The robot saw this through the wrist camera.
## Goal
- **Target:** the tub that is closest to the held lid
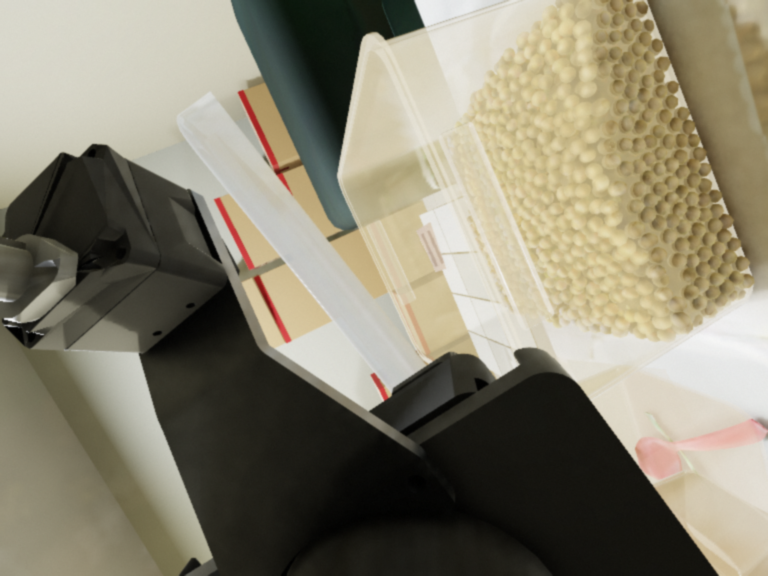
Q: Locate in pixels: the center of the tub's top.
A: (404, 262)
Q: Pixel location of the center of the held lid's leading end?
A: (359, 281)
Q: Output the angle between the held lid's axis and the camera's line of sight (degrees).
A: 90 deg
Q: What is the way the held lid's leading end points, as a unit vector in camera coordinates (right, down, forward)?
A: [0.78, -0.62, 0.04]
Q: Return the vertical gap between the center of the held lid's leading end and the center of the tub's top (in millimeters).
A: 38.9 mm
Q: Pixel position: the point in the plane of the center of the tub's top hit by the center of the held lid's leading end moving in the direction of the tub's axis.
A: (403, 259)
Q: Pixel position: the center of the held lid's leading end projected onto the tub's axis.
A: (360, 283)
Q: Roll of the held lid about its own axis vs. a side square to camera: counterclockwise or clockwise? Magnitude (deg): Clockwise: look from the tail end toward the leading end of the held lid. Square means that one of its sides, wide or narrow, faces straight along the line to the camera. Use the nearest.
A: Clockwise, 3 deg
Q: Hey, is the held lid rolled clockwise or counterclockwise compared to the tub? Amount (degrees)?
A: Clockwise, 1 deg
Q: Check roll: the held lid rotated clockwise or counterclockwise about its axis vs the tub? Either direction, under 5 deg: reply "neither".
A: neither
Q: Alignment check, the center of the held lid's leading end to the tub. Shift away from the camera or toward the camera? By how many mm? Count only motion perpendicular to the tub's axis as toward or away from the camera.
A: Unclear from this view: probably between 3.0 mm toward and 11.0 mm away. I'd look again from closer, or from another side.
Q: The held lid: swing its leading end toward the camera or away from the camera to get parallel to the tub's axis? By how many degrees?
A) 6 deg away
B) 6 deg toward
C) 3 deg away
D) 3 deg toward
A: A
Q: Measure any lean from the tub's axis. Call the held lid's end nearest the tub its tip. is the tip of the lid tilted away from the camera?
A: no
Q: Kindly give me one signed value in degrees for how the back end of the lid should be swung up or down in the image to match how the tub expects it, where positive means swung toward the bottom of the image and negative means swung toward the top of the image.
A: -13°
